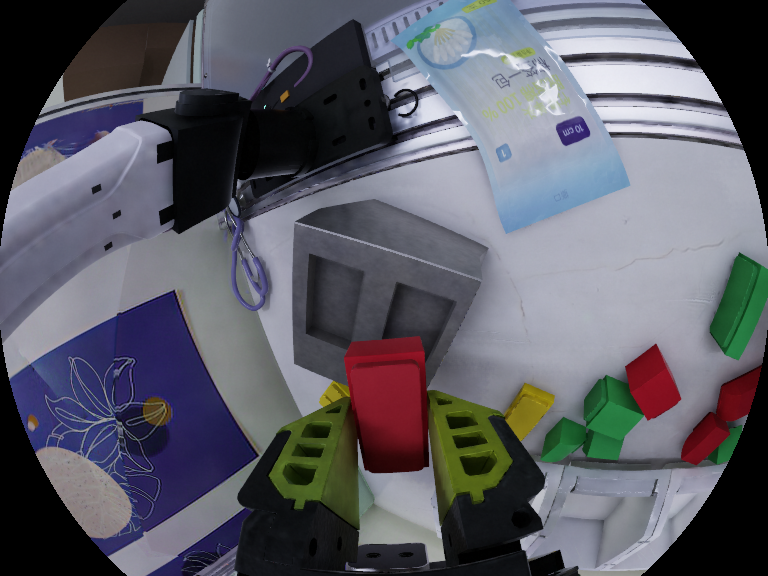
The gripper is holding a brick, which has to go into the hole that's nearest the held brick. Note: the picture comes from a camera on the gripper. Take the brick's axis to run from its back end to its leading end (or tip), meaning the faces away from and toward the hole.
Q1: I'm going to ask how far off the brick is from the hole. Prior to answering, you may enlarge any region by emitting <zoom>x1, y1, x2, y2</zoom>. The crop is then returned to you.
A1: <zoom>280, 270, 520, 510</zoom>
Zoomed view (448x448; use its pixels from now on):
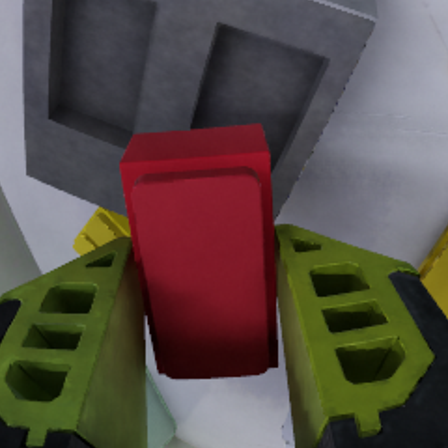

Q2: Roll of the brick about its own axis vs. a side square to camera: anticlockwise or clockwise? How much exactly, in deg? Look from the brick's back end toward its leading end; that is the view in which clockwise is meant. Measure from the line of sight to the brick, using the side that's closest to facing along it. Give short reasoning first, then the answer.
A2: Across its leading end, its midline runs from (149,243) to (268,235)
Square to the camera, that would run from (148,238) to (268,240)
So it's rolled about 6° anticlockwise
So: anticlockwise, 6°

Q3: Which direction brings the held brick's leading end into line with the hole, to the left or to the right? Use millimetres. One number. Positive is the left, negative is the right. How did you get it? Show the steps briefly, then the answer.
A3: Leading end at (208,240), hole at (244,121)
Gap along the axis ≈ 50.9 mm
Pushed straight in, it lands at (245,121)
Its miss has a component of 0.7 px to the right
Scale that way ≈ 2.93 px/mm
Offset = 0.7 / 2.93 = 0.2 mm
So: 0.2

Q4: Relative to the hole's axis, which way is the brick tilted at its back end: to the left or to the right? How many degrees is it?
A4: right, 8°

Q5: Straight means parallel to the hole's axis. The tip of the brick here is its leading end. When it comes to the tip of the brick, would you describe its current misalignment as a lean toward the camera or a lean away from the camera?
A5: Away

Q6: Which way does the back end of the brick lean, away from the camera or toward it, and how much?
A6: Toward the camera, 25 degrees.

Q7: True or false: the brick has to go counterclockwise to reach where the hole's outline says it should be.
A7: False.

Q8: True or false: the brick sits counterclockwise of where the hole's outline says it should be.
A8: True.

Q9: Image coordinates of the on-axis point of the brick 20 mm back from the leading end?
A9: (207,284)

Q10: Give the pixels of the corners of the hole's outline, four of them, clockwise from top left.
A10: (216,21), (330,59), (264,198), (176,168)

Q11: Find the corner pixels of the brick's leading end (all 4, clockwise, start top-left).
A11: (132,133), (261,122), (272,323), (164,330)
